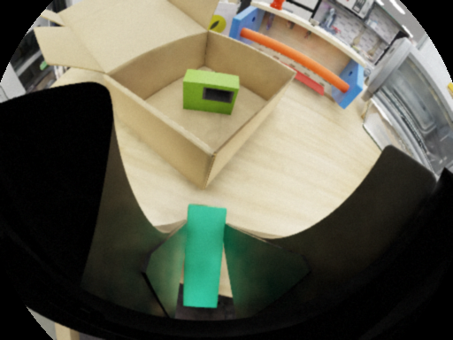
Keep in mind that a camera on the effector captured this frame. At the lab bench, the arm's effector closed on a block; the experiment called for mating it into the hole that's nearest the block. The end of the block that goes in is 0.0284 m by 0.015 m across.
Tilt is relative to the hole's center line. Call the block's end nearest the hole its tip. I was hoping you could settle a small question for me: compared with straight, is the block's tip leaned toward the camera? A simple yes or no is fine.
Yes
